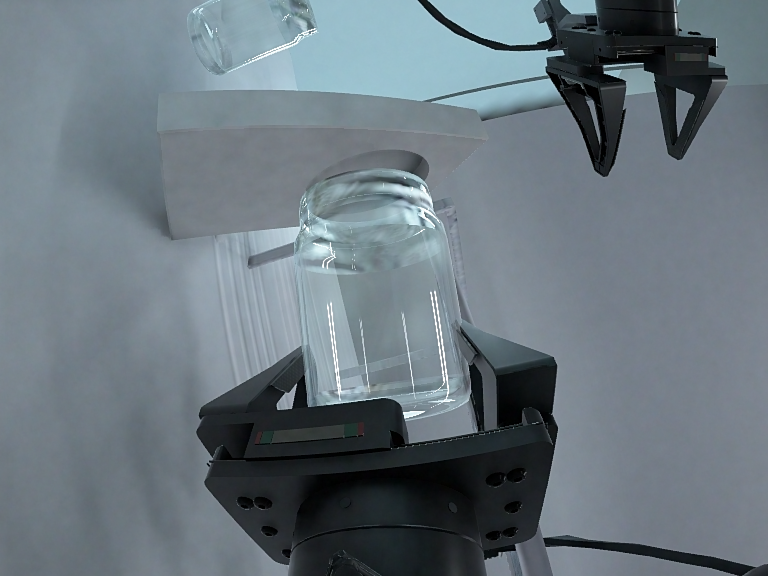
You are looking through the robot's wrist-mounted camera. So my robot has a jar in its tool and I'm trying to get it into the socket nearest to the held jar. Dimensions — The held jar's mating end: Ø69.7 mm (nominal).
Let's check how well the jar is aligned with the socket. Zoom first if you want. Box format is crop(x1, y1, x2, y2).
crop(100, 120, 470, 490)
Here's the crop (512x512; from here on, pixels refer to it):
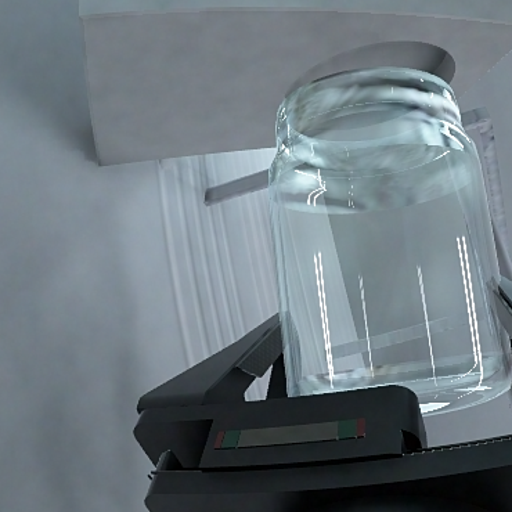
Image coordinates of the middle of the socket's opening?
[370, 90]
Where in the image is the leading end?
[365, 110]
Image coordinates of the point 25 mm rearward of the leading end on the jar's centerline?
[373, 171]
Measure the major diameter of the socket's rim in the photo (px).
178 px
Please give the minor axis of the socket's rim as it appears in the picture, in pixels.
79 px
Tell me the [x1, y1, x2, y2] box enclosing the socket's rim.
[282, 40, 455, 130]
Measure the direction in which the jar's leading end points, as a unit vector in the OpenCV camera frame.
[-0.13, -0.97, 0.21]
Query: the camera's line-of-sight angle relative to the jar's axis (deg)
65°
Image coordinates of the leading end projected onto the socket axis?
[377, 115]
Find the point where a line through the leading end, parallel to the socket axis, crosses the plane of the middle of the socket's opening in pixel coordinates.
[358, 85]
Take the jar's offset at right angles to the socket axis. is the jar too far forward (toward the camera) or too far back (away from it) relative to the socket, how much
too far forward, 7.9 mm
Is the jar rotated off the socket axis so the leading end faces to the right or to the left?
Right
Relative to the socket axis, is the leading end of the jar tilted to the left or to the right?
Right
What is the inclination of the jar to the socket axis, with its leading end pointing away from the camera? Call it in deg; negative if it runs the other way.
1
